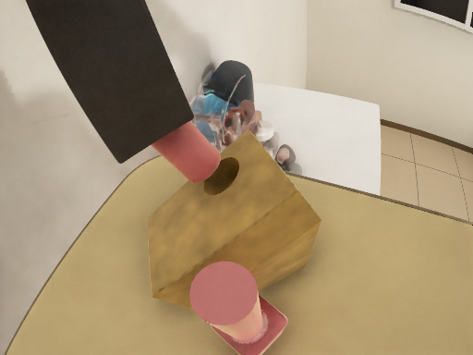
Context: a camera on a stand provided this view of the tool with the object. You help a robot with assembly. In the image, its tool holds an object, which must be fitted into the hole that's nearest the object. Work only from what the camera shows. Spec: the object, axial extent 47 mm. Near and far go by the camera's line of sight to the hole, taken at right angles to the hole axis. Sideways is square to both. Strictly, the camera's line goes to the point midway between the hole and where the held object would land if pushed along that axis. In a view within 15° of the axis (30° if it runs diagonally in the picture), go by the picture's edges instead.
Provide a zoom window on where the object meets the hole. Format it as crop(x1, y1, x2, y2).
crop(140, 120, 250, 230)
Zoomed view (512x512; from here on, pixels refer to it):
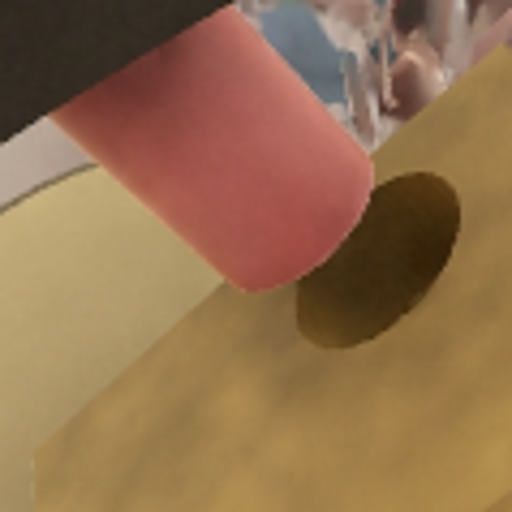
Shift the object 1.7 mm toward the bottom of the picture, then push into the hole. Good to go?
Not yet. That move goes the wrong way. Swing the object's tail end 4° toward the bottom of the picture, pivoting on its leading end. Shift the object 1.7 mm toward the top of the picture. Then slide it straight in.
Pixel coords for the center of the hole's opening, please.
[374, 258]
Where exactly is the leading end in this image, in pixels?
[305, 224]
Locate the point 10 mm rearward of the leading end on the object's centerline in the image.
[228, 144]
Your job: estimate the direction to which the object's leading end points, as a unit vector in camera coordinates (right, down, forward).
[0.52, 0.59, 0.62]
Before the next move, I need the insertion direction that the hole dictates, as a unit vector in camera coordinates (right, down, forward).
[0.58, 0.54, 0.61]
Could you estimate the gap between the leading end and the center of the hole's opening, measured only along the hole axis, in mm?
7.2 mm
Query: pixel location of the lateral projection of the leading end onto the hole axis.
[319, 209]
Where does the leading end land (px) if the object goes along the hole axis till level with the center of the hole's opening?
[361, 273]
